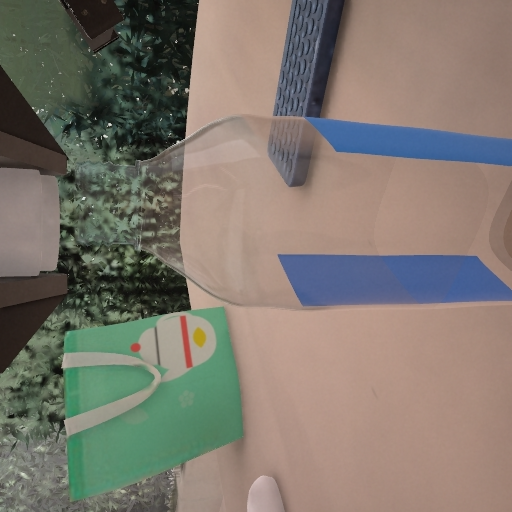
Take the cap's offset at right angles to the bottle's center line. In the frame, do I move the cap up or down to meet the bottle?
up

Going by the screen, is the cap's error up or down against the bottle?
The error is down on the screen.

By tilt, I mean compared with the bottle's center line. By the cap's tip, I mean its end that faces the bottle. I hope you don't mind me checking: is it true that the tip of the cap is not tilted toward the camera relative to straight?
Yes

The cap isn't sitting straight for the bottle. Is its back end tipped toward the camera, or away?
Toward
